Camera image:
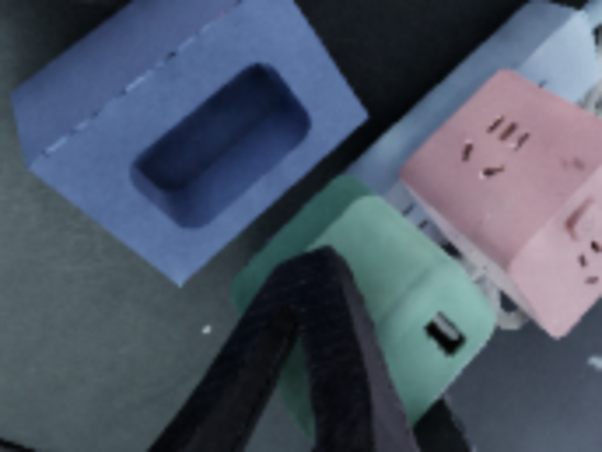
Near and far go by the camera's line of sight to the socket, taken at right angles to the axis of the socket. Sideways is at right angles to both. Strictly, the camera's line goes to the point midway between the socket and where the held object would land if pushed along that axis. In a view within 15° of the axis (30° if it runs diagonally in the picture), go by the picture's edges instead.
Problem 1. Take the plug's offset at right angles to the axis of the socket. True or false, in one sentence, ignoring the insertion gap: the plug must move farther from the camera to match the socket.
False, it must not move farther from the camera.

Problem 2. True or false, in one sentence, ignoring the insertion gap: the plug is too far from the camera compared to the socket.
True, it is too far from the camera.

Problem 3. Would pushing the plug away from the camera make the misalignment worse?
Yes

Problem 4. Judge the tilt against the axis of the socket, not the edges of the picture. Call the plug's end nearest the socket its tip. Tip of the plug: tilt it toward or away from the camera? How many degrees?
Toward, 7°

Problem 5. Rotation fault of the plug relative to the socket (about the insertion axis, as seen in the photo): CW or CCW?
CCW

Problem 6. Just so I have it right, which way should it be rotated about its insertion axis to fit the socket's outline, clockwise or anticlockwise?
Clockwise

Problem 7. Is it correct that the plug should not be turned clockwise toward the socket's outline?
No
